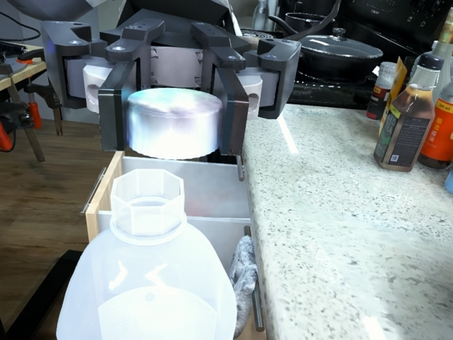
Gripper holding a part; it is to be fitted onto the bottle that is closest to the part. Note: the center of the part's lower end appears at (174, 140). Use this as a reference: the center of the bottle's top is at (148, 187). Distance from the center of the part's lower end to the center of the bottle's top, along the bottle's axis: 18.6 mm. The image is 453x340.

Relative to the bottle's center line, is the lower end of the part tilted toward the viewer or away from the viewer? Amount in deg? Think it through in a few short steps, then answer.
Lower end at (174, 140)
10 mm back along its center line: (174, 113)
If it were straight, that would be at (175, 114)
The difference has a component of 0.8 px away from the viewer
At about 1.12 px/mm, that's 0.8 / 1.12 = 0.7 mm
Its rear end leans asin(0.7 / 10) = 4° that way, so its lower end points toward the viewer
=> Toward, 4°
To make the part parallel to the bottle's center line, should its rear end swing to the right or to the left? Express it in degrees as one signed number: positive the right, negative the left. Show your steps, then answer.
Lower end at (174, 140)
10 mm back along its center line: (174, 113)
If it were straight, that would be at (175, 114)
The difference has a component of 0.2 px to the left
At about 2.89 px/mm, that's 0.2 / 2.89 = 0.1 mm
Its rear end leans asin(0.1 / 10) = 1° that way, so its lower end points to the right
=> +1
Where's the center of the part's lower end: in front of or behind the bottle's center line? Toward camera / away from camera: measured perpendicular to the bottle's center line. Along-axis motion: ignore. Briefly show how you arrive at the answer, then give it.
Lower end at (174, 140), bottle at (148, 187)
Gap along the axis ≈ 18.6 mm
Pushed straight on, it lands at (173, 182)
Its miss has a component of 4.4 px away from the viewer
Scale that way ≈ 1.45 px/mm
Offset = 4.4 / 1.45 = 3.0 mm
=> Behind
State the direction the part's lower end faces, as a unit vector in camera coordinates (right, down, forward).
[-0.08, 0.89, 0.45]
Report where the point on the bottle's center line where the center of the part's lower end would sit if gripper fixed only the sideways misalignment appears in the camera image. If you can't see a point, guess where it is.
(147, 143)
